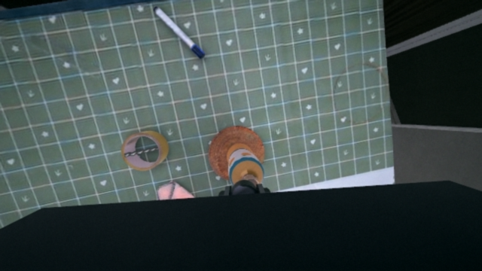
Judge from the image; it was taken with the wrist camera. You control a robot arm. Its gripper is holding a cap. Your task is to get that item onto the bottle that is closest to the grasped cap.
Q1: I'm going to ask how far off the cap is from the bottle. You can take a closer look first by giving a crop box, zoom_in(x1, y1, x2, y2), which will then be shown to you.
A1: zoom_in(200, 130, 300, 230)
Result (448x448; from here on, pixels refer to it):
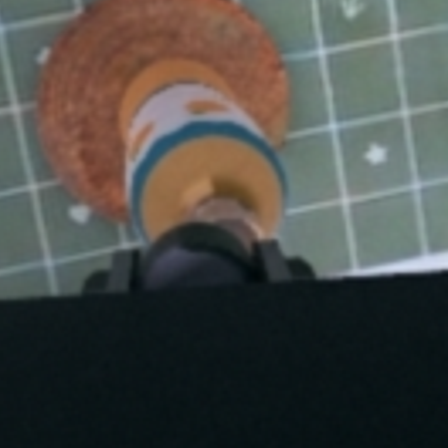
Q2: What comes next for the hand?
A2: Swing the cap's rear end 4° right, pivoting on its leading end. Move the cap 11.0 mm right and 17.9 mm away from the camera. Then slide it straight on.
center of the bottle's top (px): (228, 248)
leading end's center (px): (196, 271)
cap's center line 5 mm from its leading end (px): (197, 280)
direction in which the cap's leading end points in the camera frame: [-0.03, -0.14, 0.99]
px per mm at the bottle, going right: 3.0
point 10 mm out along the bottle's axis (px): (233, 261)
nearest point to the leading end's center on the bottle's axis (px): (254, 316)
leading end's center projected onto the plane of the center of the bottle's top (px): (180, 209)
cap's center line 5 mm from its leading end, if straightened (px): (199, 280)
